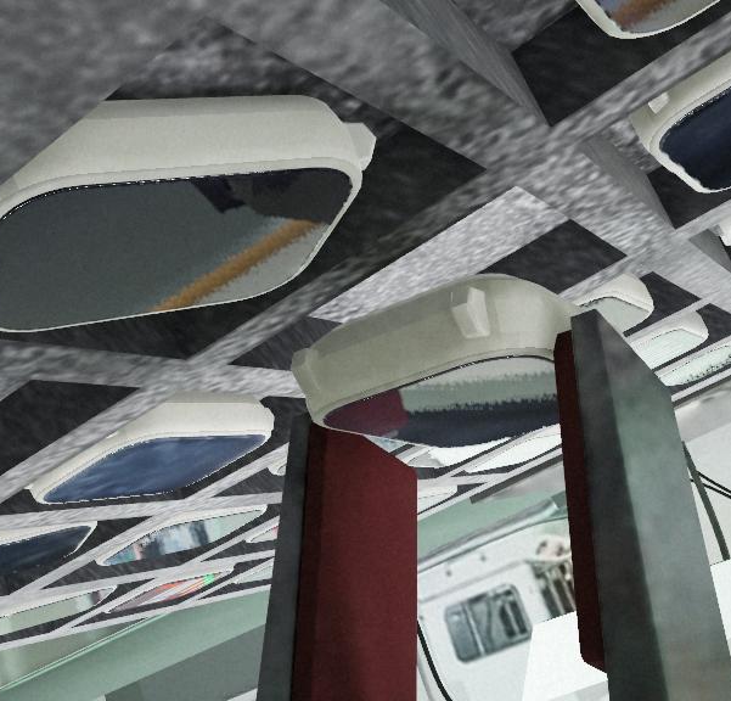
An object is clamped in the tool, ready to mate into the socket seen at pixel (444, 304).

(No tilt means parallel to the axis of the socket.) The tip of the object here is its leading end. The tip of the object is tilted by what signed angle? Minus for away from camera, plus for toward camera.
-3°
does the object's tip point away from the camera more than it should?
yes
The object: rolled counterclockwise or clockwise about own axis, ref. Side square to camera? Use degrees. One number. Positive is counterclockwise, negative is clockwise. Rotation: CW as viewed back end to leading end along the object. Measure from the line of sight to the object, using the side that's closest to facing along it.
27
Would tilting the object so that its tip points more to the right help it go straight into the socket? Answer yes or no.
no
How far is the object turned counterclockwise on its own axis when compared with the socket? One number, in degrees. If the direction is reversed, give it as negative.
2
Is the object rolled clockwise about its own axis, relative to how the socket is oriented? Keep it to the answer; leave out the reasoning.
no
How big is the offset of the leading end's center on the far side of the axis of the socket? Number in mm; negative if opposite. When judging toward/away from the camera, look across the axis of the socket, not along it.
-30
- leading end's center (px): (468, 331)
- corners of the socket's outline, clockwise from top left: (222, 365), (516, 184), (634, 252), (397, 382)
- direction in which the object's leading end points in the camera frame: [-0.16, -0.94, 0.31]
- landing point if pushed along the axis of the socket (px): (432, 245)
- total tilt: 12°
